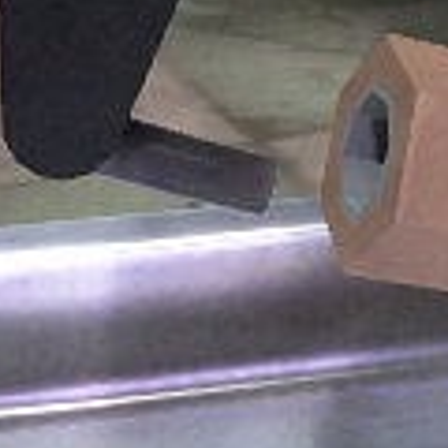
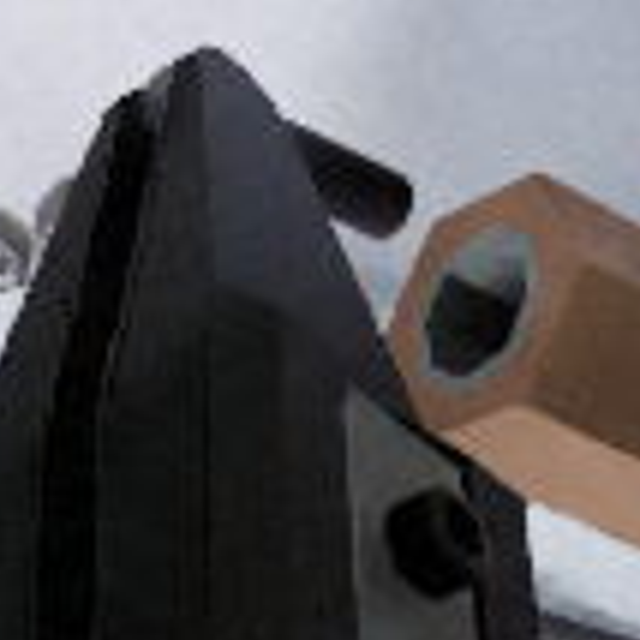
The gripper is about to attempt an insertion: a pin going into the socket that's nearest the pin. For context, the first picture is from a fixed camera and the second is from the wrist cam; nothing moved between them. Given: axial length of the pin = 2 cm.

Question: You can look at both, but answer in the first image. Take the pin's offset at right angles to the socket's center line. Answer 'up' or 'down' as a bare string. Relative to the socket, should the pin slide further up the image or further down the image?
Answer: up

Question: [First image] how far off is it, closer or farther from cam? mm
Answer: farther, 2 mm

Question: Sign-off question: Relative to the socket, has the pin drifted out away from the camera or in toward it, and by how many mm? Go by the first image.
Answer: Out away from the camera, 2 mm

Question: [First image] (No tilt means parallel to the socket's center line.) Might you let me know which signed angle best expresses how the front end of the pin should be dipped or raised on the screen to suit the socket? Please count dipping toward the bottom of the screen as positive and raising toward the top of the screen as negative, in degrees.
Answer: -4.5°

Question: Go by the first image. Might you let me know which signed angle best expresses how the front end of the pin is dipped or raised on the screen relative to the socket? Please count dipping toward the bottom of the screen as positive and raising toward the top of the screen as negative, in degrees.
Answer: +4.5°

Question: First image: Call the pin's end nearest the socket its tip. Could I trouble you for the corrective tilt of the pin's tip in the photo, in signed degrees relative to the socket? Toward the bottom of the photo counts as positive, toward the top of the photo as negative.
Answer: -4.5°
